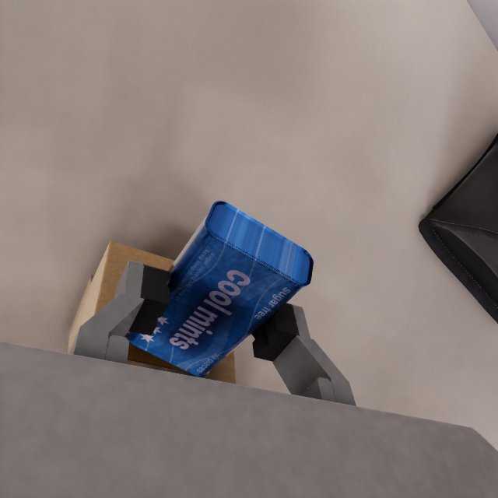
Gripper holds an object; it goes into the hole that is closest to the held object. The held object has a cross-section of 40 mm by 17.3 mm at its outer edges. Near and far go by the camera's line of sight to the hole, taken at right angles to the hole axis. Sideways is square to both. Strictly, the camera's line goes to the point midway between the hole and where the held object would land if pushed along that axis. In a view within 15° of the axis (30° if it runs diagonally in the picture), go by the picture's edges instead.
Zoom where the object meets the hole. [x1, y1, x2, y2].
[60, 180, 290, 410]
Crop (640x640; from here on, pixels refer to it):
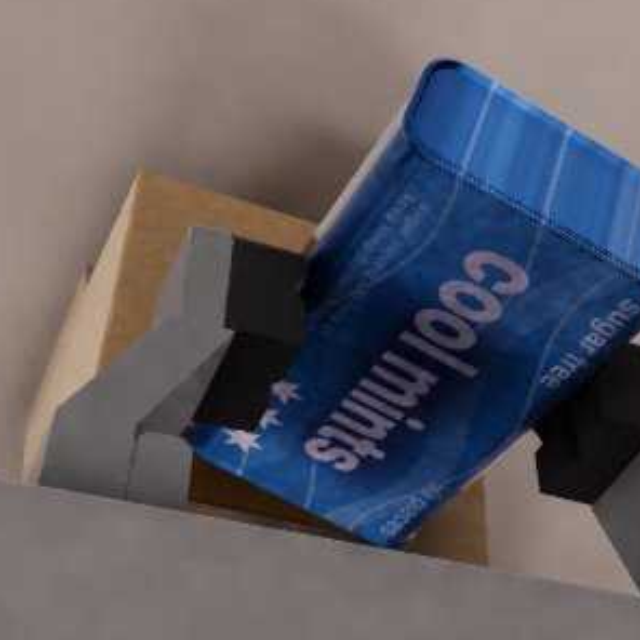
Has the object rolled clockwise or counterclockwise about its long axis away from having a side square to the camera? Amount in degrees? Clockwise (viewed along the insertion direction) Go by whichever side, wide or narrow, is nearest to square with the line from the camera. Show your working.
Across its leading end, its midline runs from [196, 402] to [419, 514]
Square to the camera, that would run from [216, 375] to [404, 543]
So it's rolled about 17° counterclockwise
=> 17° counterclockwise
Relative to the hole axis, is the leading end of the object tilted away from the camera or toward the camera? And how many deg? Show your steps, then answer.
If it were straight, the object would be seen about 39° from end-on
It's seen about 34° from end-on
Its back end leans 39 - 34 = 5° toward the camera, so its leading end points away from the camera
=> 5° away
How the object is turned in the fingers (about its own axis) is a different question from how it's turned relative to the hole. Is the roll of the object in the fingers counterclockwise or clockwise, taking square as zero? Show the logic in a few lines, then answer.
Across its leading end, its midline runs from [196, 402] to [419, 514]
Square in the fingers, that would run from [187, 431] to [423, 485]
So it's rolled about 15° clockwise
=> Clockwise
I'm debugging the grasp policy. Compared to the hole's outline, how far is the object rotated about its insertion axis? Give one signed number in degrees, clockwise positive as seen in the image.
15°
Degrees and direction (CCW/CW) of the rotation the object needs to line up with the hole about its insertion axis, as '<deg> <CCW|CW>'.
15 CCW
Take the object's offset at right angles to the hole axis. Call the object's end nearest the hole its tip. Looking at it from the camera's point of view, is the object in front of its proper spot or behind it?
behind
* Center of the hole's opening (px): [282, 468]
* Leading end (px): [310, 459]
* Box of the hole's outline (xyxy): [145, 391, 401, 545]
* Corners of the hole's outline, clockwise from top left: [162, 391], [400, 448], [401, 545], [145, 491]
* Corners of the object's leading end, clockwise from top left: [217, 360], [432, 470], [404, 561], [174, 447]
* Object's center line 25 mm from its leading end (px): [375, 385]
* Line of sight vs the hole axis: 38°
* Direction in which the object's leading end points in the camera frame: [-0.50, 0.57, 0.65]
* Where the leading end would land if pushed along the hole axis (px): [304, 467]
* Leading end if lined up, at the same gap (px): [287, 460]
